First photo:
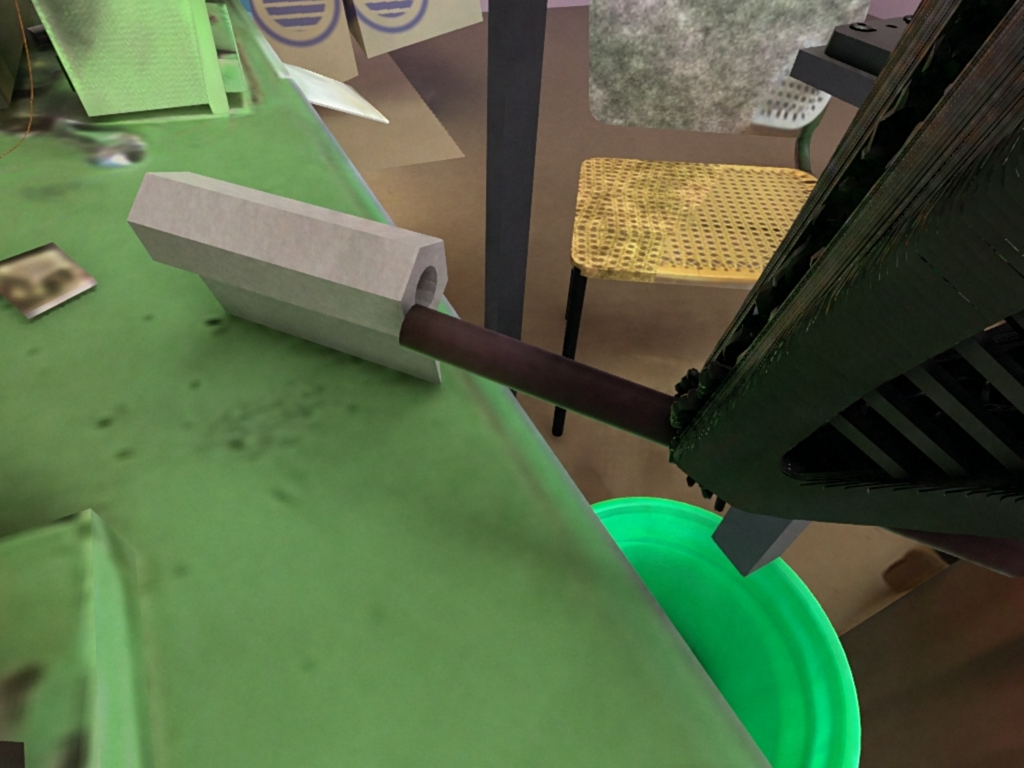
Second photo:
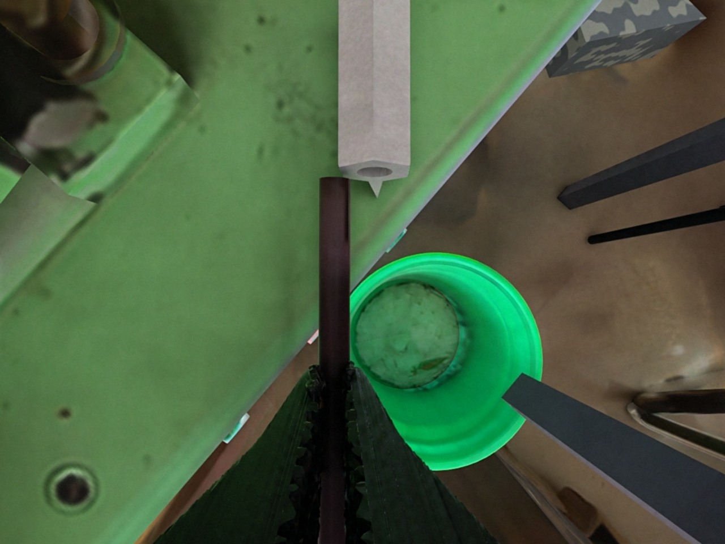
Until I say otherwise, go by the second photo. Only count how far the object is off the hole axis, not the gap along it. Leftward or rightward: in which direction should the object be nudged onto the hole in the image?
Rightward
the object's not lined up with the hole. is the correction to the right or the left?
to the right
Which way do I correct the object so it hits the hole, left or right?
right
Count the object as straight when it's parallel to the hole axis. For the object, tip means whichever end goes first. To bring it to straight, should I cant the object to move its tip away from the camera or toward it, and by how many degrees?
Tip away from the camera, 4.5°
